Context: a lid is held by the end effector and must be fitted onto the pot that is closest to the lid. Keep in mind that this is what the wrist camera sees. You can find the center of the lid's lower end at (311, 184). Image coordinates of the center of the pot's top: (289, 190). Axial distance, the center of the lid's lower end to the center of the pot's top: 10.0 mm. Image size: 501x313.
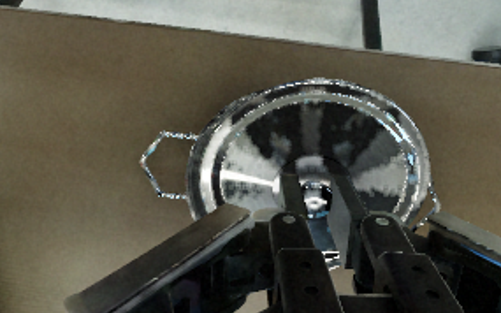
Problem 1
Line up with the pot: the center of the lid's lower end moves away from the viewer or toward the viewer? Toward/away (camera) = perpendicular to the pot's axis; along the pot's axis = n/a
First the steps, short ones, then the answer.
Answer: Leading end at (311, 184), pot at (289, 190)
Gap along the axis ≈ 10.0 mm
Pushed straight on, it lands at (309, 175)
Its miss has a component of 12.8 px toward the viewer
Scale that way ≈ 1.93 px/mm
Offset = 12.8 / 1.93 = 6.6 mm
Answer: Away

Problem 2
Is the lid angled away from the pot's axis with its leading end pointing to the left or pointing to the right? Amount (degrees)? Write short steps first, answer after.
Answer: Leading end at (311, 184)
10 mm back along its center line: (313, 198)
If it were straight, that would be at (313, 195)
The difference has a component of 0.6 px to the left
At about 2.41 px/mm, that's 0.6 / 2.41 = 0.2 mm
Its tail end leans asin(0.2 / 10) = 1° that way, so its leading end points to the right
Answer: 1° right

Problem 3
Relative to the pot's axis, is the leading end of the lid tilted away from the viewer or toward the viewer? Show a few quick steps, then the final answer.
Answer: If it were straight, the lid would be seen about 26° from end-on
It's seen about 35° from end-on
Its tail end leans 35 - 26 = 9° away from the viewer, so its leading end points toward the viewer
Answer: Toward

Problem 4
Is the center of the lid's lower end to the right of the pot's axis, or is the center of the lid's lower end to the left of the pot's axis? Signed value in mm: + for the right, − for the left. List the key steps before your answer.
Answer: Leading end at (311, 184), pot at (289, 190)
Gap along the axis ≈ 10.0 mm
Pushed straight on, it lands at (309, 175)
Its miss has a component of 22.2 px to the right
Scale that way ≈ 2.14 px/mm
Offset = 22.2 / 2.14 = 10.4 mm
Answer: 10.4

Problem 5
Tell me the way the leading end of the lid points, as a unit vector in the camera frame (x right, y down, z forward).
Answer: [0.07, -0.51, 0.86]
